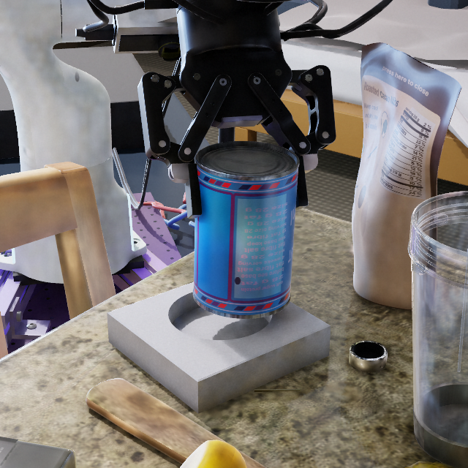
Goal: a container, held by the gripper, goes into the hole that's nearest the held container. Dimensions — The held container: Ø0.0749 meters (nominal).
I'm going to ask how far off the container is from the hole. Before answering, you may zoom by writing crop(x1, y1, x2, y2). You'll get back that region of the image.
crop(110, 150, 380, 420)
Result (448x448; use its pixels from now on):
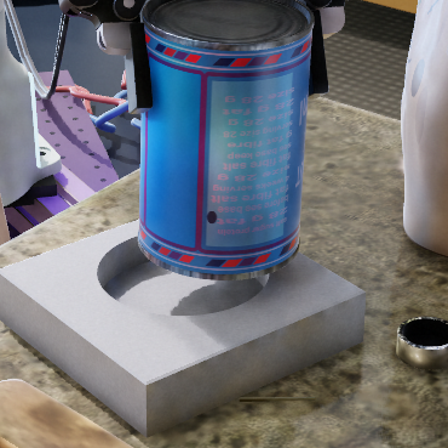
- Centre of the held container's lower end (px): [218, 241]
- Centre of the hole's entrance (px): [183, 270]
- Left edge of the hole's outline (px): [97, 270]
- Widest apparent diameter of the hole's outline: 172 px
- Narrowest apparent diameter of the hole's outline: 86 px
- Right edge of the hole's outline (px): [269, 270]
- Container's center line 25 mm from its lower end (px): [220, 192]
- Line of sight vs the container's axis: 62 degrees
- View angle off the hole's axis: 60 degrees
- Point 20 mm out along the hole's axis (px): [183, 232]
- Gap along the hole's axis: 12.9 mm
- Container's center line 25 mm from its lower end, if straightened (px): [219, 192]
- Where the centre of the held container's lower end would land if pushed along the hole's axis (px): [218, 265]
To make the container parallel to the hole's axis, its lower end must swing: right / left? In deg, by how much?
2 degrees right
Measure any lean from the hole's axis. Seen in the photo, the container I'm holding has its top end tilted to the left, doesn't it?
No
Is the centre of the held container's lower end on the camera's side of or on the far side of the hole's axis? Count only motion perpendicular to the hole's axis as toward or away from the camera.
Far side
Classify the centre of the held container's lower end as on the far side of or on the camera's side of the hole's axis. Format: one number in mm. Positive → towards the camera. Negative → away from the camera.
-4.6
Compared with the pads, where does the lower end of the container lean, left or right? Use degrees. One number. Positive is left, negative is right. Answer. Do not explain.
1
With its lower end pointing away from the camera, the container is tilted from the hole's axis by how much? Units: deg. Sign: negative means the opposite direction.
-1
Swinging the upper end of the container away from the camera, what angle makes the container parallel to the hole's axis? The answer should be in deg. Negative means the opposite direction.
-1
